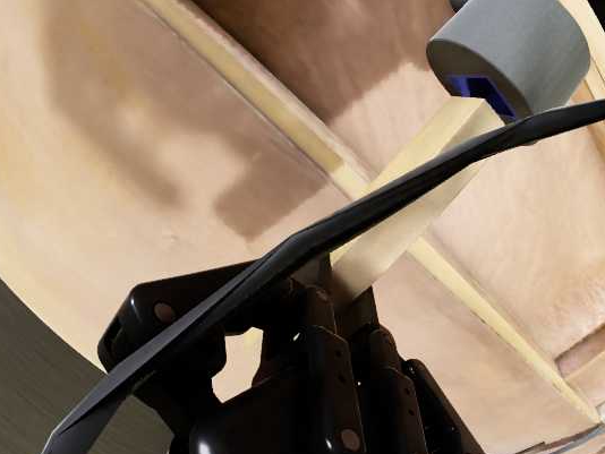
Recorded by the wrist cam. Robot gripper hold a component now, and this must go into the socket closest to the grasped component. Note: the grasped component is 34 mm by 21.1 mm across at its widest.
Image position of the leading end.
[479, 112]
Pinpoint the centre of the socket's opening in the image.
[479, 95]
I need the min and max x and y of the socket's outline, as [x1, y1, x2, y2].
[448, 77, 514, 116]
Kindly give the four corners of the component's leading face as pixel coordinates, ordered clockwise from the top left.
[450, 95], [484, 97], [511, 132], [475, 123]
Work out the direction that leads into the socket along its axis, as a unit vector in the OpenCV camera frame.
[0.68, -0.72, -0.11]
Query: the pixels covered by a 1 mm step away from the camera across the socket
0.7
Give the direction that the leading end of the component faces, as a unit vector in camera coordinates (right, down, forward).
[0.67, -0.74, -0.12]
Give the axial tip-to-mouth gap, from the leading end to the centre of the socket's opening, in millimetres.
5.7 mm
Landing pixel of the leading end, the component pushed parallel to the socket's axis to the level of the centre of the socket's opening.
[486, 104]
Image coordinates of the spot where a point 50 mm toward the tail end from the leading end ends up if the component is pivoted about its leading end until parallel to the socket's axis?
[409, 189]
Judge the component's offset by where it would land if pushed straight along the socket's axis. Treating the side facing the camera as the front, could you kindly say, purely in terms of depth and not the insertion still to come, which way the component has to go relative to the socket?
Toward the front
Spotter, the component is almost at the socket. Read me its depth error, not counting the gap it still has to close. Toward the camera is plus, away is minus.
-2.4 mm
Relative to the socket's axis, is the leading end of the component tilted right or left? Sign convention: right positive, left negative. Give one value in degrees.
-1
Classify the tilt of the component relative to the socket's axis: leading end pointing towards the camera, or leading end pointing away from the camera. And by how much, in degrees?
towards, 1°
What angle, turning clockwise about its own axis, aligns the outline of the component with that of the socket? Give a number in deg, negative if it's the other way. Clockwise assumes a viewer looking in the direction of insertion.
2
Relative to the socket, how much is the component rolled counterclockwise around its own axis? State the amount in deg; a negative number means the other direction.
2
